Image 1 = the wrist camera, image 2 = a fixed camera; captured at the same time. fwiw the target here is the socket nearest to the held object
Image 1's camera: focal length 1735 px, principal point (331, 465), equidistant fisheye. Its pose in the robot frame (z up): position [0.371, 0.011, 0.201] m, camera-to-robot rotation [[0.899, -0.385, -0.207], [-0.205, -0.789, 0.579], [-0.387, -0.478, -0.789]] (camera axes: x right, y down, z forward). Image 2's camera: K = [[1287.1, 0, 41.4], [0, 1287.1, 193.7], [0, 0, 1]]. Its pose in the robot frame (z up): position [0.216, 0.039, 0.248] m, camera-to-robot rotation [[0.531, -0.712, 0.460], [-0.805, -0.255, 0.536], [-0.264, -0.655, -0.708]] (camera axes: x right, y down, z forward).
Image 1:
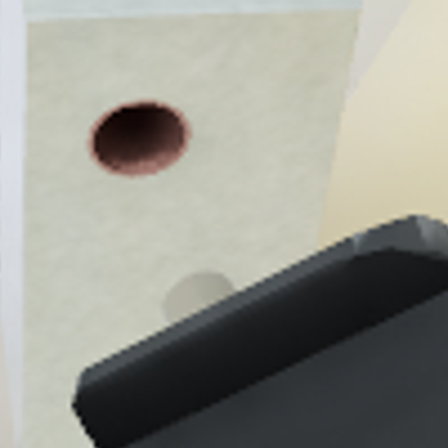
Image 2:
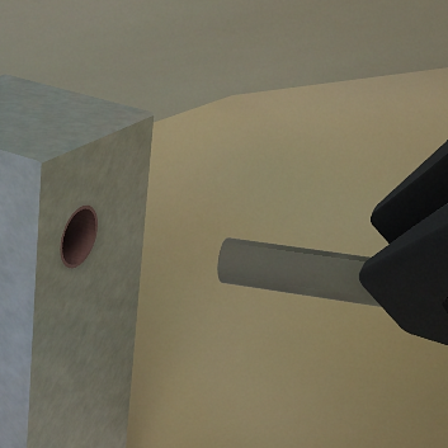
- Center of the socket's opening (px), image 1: (139, 139)
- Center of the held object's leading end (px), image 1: (196, 298)
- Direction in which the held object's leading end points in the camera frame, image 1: [-0.42, -0.71, 0.57]
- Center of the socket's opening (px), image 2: (79, 236)
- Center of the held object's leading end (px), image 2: (223, 259)
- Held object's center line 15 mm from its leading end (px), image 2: (308, 272)
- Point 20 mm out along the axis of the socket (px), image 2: (171, 267)
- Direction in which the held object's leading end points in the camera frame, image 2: [-0.91, -0.12, 0.39]
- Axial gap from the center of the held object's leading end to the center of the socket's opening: 29.0 mm
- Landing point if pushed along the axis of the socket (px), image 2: (86, 216)
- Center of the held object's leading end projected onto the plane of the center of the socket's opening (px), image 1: (157, 115)

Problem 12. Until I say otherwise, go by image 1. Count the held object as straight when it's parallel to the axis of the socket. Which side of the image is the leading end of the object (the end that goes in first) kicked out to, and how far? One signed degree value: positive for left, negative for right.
13°

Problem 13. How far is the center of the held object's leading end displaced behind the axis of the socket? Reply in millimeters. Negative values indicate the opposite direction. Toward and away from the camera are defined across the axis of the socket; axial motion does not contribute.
-3.1

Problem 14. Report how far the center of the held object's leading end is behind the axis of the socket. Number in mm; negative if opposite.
-3.1

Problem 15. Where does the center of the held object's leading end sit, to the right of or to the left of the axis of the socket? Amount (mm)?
2.6 mm right

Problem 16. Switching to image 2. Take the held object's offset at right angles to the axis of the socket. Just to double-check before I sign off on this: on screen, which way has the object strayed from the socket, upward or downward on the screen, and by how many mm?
Upward, 4.1 mm

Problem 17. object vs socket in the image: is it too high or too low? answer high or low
high
